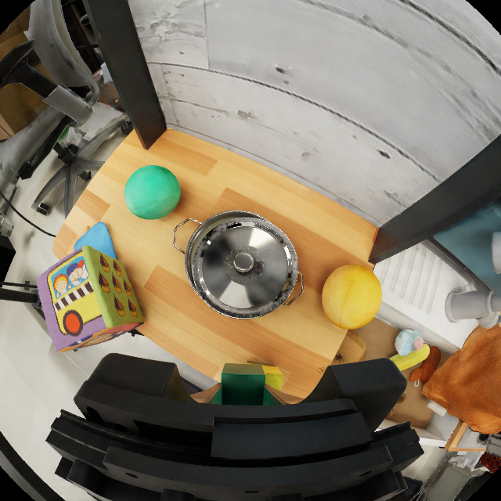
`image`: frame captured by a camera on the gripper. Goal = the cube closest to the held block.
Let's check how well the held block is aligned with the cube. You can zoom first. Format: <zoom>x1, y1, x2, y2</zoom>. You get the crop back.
<zoom>190, 300, 330, 440</zoom>
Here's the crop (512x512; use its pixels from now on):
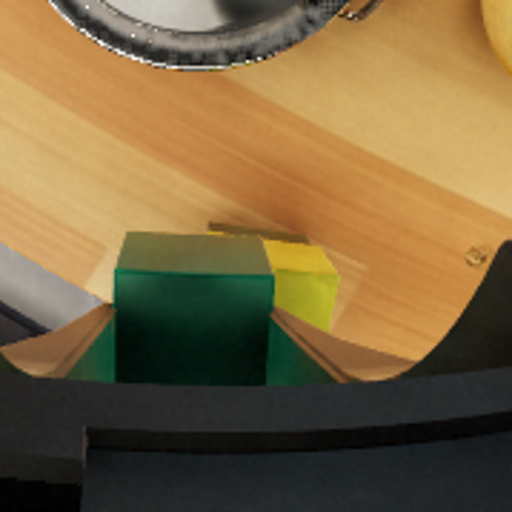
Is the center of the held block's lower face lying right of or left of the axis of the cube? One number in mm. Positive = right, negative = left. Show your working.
Leading end at x=191, y=295, cube at x=262, y=328
Gap along the axis ≈ 4.0 mm
Pushed straight on, it lands at x=191, y=290
Its miss has a component of 67.1 px left
Scale that way ≈ 4.58 px/mm
Offset = 67.1 / 4.58 = 14.7 mm
=> -14.7
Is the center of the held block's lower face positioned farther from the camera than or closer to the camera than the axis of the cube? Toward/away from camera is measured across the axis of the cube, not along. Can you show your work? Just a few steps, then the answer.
Leading end at x=191, y=295, cube at x=262, y=328
Gap along the axis ≈ 4.0 mm
Pushed straight on, it lands at x=191, y=290
Its miss has a component of 44.4 px closer to the camera
Scale that way ≈ 4.09 px/mm
Offset = 44.4 / 4.09 = 10.9 mm
=> closer
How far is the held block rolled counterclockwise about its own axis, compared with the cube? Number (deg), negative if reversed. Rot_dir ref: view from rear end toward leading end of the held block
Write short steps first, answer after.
Across its leading end, its midline runs from x=123, y=291 to x=259, y=297
Matched to the cube, that would run from x=124, y=283 to x=258, y=305
So it's rolled about 7° counterclockwise
=> 7
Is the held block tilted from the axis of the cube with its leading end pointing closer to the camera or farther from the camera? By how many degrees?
closer, 1°
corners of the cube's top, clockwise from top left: x=207, y=257, x=341, y=275, x=315, y=392, x=184, y=376
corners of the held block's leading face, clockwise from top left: x=125, y=229, x=262, y=235, x=256, y=356, x=122, y=350
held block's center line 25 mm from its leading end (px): x=191, y=337
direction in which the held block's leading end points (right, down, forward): [-0.03, 0.23, 0.97]
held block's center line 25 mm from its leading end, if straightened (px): x=190, y=334
